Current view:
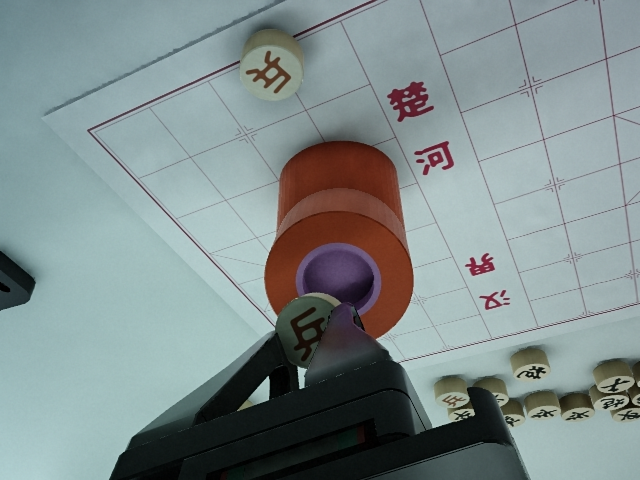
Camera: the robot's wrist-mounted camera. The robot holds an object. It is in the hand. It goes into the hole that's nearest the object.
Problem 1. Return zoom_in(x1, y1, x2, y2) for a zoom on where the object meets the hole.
zoom_in(230, 200, 410, 380)
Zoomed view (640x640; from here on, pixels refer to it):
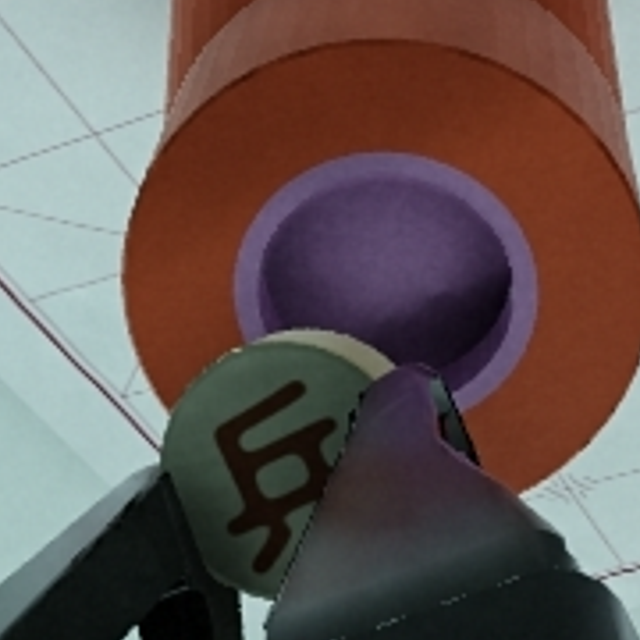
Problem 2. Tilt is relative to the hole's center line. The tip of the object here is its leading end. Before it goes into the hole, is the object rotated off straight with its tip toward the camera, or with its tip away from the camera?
It's rotated with its tip away from the camera.
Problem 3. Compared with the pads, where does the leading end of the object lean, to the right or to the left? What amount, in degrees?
0°
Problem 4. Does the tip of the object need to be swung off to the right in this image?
No.
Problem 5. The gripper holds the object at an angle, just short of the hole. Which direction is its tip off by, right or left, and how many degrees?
Right, 10 degrees
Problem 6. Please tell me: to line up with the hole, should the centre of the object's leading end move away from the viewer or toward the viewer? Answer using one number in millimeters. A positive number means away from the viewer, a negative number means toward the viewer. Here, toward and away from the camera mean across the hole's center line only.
-8
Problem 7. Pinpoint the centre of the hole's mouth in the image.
[385, 294]
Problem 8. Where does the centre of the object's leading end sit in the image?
[312, 452]
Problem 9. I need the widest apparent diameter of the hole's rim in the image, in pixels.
257 px
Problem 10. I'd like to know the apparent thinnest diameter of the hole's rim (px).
233 px
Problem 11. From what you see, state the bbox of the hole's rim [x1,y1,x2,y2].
[257, 174, 513, 409]
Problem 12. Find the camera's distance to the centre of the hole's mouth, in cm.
22.5 cm
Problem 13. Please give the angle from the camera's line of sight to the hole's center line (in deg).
25°
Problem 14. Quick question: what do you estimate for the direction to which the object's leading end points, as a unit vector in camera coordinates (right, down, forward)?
[0.20, 0.00, 0.98]
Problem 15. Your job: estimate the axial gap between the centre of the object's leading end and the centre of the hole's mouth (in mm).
21 mm
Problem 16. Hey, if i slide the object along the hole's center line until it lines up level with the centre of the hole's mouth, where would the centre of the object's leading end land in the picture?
[325, 358]
